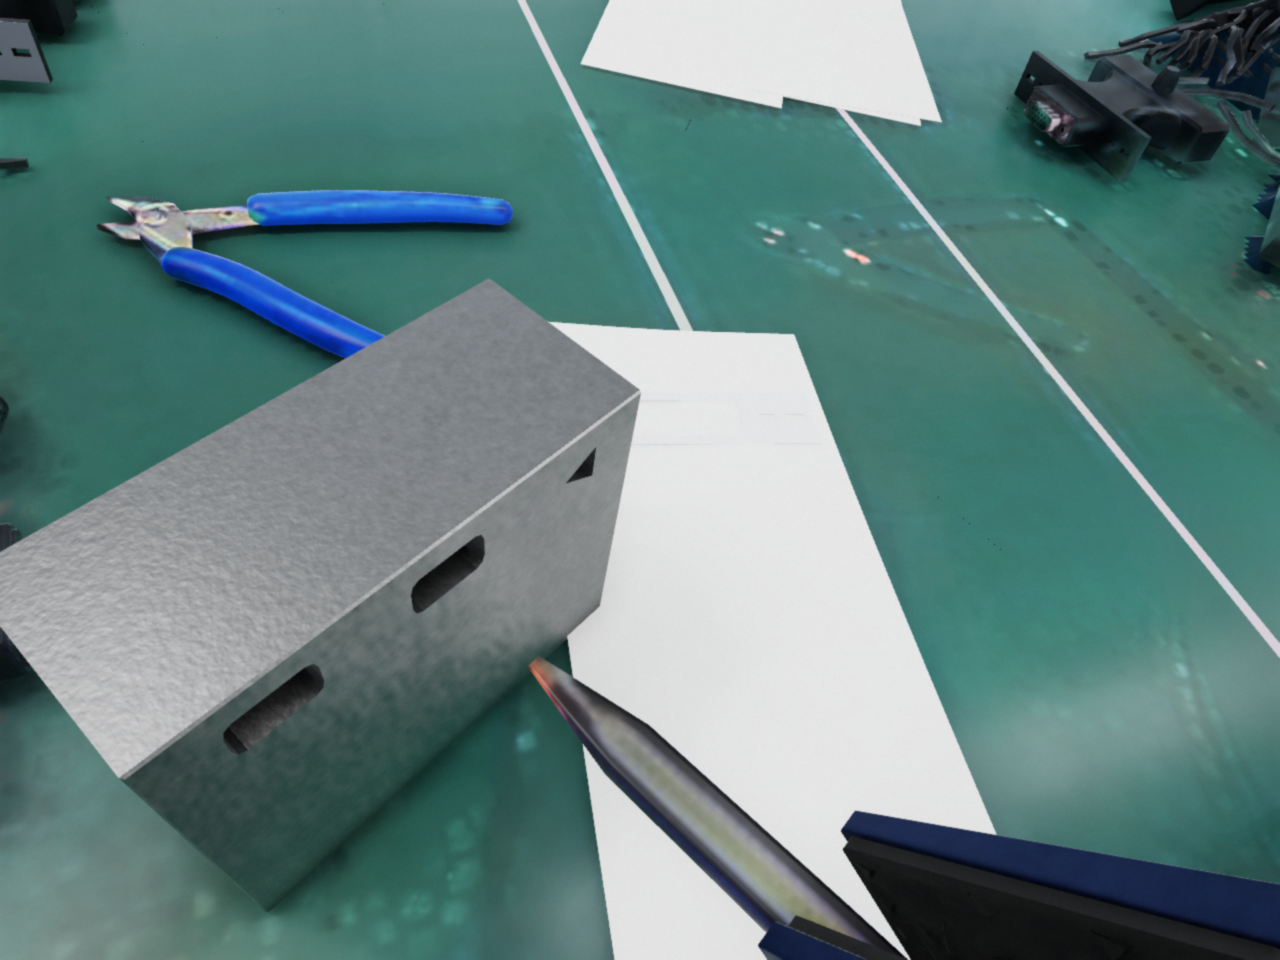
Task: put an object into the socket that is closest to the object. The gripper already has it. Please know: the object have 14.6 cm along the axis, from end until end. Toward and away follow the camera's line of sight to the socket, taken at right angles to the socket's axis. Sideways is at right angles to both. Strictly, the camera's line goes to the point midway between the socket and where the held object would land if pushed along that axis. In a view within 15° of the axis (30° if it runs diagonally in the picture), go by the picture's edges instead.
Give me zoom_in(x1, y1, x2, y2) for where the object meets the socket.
zoom_in(360, 470, 700, 810)
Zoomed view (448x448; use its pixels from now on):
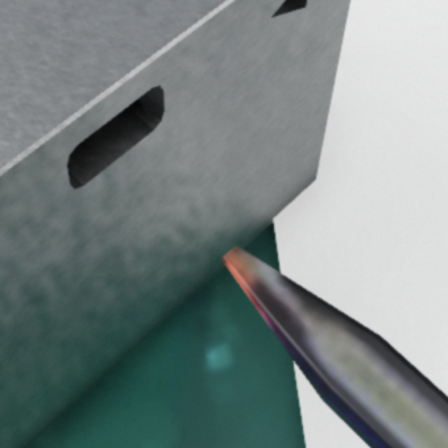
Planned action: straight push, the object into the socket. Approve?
Yes. It's lined up and straight, so guide it straight in.
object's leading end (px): [229, 252]
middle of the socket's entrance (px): [117, 137]
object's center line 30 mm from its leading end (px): [414, 426]
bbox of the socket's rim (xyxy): [65, 79, 164, 195]
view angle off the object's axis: 73.3 degrees
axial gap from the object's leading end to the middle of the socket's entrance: 20.7 mm
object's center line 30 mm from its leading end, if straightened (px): [415, 425]
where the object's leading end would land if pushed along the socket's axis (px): [115, 146]
